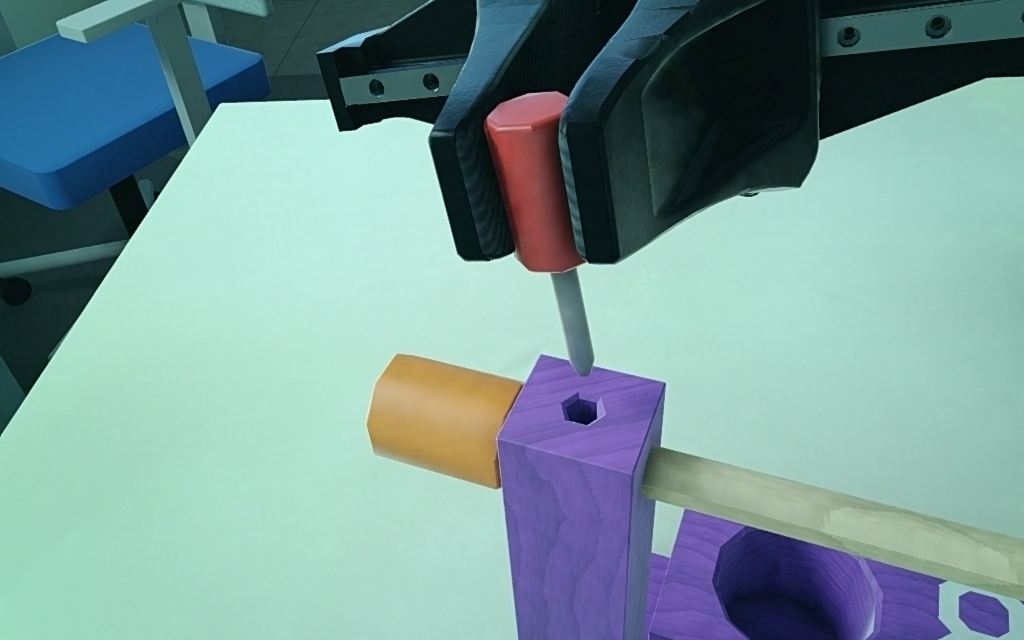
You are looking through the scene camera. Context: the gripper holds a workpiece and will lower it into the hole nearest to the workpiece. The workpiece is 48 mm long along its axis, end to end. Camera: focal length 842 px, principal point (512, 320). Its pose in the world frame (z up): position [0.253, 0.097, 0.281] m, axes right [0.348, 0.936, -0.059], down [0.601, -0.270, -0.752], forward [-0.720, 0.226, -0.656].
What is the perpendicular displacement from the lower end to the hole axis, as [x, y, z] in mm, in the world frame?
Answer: [2.2, -1.3, 0.0]
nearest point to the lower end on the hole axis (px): (583, 384)
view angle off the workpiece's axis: 53°
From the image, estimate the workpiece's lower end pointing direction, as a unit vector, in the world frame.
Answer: [0.17, 0.10, -0.98]
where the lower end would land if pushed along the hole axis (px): (585, 398)
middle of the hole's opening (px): (583, 409)
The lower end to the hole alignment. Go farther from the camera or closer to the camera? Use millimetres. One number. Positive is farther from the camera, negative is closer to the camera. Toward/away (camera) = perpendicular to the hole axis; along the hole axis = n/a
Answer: -3
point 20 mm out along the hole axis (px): (582, 322)
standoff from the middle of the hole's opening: 6 mm
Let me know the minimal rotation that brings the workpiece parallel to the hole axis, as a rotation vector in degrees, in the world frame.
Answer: [-6, 10, 0]
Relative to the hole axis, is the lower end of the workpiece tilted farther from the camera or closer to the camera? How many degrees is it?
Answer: closer, 7°
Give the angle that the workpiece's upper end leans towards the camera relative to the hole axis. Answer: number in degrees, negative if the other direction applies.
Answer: -7
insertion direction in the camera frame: [0.06, 0.75, 0.66]
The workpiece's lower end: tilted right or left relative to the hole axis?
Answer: right
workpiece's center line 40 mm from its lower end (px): (540, 159)
